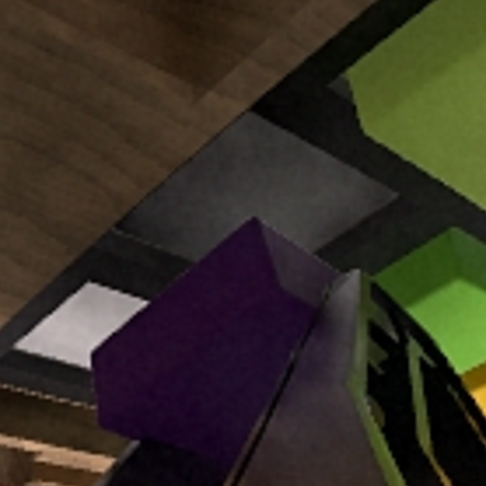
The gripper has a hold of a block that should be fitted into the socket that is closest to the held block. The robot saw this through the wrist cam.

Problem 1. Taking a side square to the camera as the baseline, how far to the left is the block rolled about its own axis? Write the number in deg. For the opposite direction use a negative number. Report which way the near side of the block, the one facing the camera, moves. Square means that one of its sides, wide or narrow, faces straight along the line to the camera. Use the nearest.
33

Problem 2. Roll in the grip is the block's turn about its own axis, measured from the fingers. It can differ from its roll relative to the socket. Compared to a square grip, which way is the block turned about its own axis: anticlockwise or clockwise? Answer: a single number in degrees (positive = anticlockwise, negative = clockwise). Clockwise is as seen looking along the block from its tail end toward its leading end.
0

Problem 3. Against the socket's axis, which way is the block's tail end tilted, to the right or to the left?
right

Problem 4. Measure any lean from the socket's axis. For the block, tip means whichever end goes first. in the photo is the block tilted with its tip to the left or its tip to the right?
left

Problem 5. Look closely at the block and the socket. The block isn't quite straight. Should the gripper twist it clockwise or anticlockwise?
anticlockwise

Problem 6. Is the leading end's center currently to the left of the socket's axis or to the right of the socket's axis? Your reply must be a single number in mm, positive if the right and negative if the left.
-3.0

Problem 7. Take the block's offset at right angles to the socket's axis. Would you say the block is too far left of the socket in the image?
Yes

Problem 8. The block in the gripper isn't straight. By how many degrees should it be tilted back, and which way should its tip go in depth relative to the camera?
10°, tip toward the camera

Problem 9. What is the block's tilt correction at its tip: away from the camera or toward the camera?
The tip needs 10° toward the camera.

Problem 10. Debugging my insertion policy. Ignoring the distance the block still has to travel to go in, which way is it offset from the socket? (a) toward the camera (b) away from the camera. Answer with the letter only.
b

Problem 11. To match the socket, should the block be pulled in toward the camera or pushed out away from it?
Pulled in

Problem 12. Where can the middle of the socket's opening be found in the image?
(257, 226)

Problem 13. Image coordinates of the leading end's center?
(246, 329)

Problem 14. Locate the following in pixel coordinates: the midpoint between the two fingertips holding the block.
(274, 391)

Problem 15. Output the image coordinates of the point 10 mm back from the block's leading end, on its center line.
(264, 396)

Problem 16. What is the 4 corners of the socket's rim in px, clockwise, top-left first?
(90, 246), (247, 108), (422, 206), (264, 308)

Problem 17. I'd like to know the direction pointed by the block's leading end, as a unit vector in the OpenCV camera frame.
[-0.21, -0.71, 0.68]

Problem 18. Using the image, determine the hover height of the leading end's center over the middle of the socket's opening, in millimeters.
12.0

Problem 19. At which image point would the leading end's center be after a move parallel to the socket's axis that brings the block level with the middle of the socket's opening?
(236, 246)
